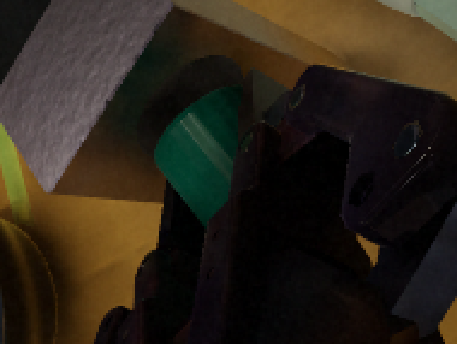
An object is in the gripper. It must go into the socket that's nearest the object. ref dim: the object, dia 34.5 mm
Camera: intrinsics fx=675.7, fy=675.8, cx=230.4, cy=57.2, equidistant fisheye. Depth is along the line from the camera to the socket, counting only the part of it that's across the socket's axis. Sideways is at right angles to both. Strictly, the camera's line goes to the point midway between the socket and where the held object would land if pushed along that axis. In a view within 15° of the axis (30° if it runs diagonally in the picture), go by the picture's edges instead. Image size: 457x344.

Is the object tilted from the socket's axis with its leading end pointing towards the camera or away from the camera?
towards
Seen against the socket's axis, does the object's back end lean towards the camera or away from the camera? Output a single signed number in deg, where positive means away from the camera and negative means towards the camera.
10
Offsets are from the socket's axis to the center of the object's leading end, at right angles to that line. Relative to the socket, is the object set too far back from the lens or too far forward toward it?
Too far back from the lens, 1.9 mm.
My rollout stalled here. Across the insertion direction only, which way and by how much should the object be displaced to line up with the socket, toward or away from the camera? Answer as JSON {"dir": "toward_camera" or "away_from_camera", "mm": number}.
{"dir": "toward_camera", "mm": 1.9}
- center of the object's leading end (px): (202, 125)
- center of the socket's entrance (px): (191, 109)
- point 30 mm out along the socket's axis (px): (257, 176)
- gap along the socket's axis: 5.2 mm
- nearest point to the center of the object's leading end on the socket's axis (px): (202, 120)
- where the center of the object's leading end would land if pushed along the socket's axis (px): (191, 114)
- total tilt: 11 deg
